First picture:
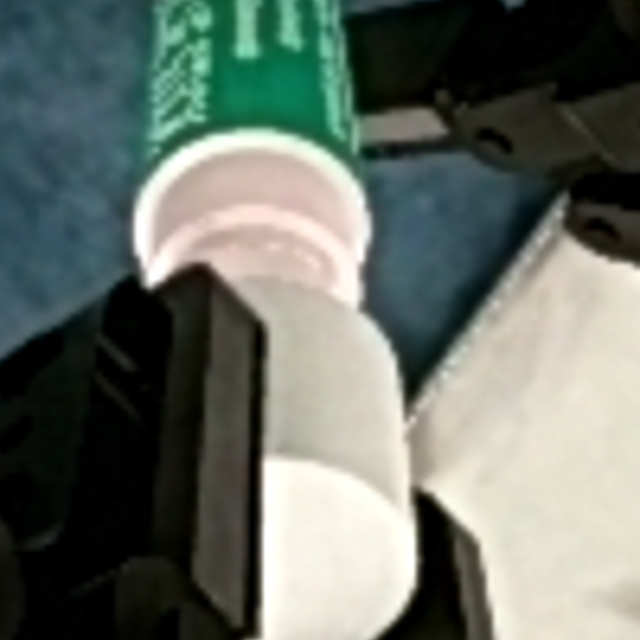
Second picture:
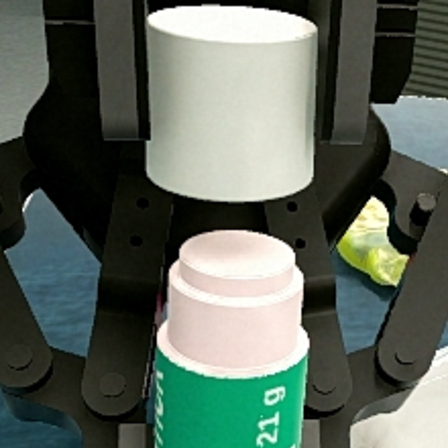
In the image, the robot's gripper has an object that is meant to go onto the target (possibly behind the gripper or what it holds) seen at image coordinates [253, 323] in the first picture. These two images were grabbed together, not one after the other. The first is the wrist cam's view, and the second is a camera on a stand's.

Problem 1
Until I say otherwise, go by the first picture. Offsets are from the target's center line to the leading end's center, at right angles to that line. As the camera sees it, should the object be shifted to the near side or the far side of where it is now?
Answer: the far side
